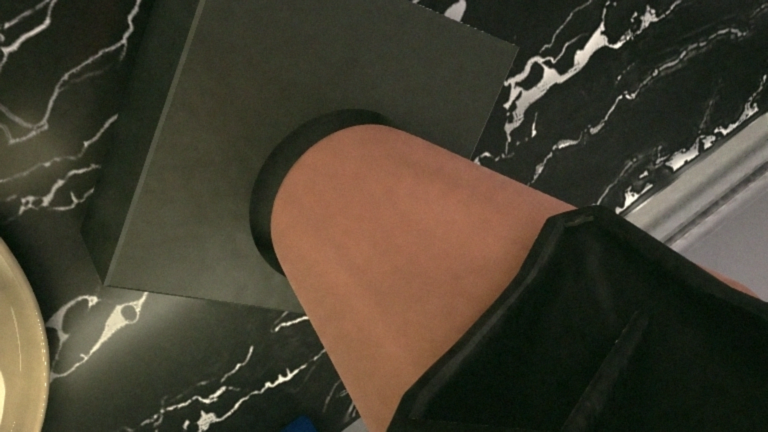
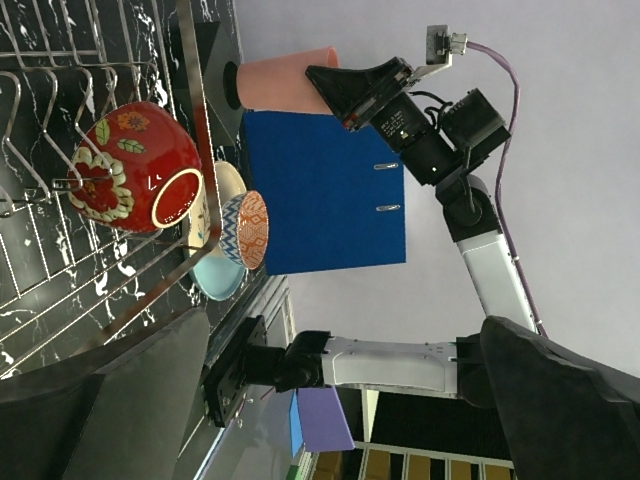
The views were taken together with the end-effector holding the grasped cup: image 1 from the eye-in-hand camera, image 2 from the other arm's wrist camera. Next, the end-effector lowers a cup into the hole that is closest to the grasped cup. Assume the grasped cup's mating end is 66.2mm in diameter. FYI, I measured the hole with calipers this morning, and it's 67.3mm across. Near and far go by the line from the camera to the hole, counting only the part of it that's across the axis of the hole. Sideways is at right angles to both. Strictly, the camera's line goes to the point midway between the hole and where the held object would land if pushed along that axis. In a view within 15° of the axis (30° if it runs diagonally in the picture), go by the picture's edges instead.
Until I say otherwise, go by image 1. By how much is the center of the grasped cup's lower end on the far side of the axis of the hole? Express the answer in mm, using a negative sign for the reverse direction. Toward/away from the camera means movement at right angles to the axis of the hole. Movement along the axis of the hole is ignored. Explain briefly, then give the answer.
Image 1: leading end at (356, 210), hole at (340, 200)
Image 2: leading end at (244, 86), hole at (233, 86)
Let g be the gap along the axis, d the offset away from image 1's camera, and s the offset downward in image 1
s ≈ -1.1 mm
In image 1 it looks 6.0 mm out along the axis: 0.58 g + 0.82 d = 6.0
In image 2 it looks 15.7 mm out along the axis: 0.92 g + 0.38 d + 0.14 s = 15.7
Solving: g = 20.1 mm, d = -6.9 mm
Answer: -6.9
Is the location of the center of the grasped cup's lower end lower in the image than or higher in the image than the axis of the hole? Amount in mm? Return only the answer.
higher, 1.1 mm
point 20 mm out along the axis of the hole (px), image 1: (365, 224)
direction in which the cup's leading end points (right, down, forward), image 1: [-0.46, -0.42, 0.78]
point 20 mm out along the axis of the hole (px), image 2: (246, 85)
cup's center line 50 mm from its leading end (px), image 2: (278, 84)
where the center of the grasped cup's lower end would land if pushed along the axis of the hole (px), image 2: (231, 87)
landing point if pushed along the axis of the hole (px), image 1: (330, 187)
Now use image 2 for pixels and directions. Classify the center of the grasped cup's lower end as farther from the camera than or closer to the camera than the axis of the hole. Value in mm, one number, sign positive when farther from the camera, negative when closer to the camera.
-6.8
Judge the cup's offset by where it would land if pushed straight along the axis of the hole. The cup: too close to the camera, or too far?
Too close
